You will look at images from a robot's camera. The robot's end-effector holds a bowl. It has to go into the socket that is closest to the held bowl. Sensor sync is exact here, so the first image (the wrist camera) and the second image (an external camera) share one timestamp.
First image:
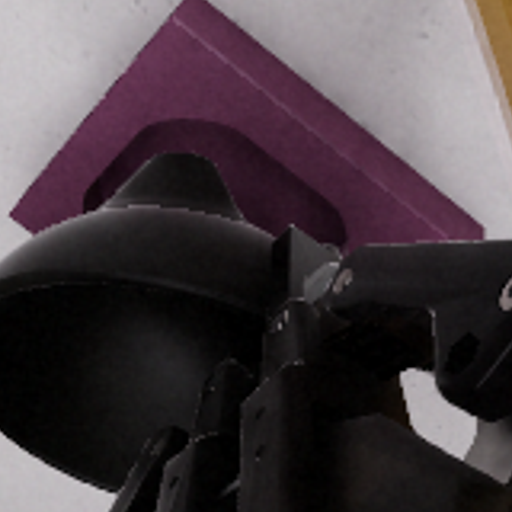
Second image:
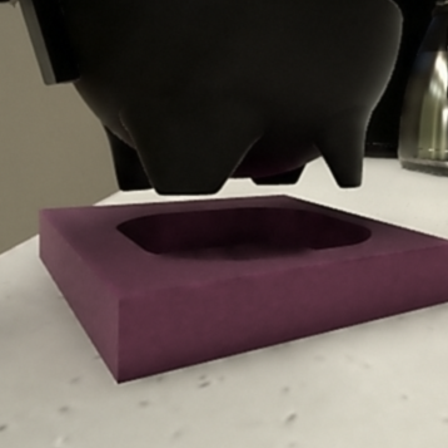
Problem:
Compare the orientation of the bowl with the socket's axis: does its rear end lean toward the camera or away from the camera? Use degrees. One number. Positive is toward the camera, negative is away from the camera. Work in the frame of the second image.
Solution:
-6
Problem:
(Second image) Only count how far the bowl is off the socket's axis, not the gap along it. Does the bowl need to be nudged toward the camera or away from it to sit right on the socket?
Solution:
Away from it
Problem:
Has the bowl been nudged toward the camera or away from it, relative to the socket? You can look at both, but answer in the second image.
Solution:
Toward it
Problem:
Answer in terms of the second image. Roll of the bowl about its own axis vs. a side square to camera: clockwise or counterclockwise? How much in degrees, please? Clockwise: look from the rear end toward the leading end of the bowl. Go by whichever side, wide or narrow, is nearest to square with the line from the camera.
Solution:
23 degrees counterclockwise
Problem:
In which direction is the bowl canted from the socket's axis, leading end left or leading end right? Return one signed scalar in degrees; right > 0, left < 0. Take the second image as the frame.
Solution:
2
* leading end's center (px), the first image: (201, 258)
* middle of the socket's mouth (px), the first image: (209, 235)
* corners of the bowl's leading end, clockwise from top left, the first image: (54, 248), (176, 131), (364, 262), (222, 352)
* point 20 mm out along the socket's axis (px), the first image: (193, 275)
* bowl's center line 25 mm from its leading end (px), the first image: (186, 317)
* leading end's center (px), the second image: (240, 189)
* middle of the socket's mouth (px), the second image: (246, 227)
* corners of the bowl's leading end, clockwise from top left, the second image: (111, 190), (283, 184), (380, 187), (168, 197)
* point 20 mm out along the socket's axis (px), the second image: (248, 174)
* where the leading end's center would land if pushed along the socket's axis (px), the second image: (239, 228)
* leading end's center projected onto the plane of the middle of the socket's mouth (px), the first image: (213, 229)
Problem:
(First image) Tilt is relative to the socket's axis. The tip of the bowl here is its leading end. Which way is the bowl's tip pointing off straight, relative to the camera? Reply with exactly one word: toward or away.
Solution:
toward
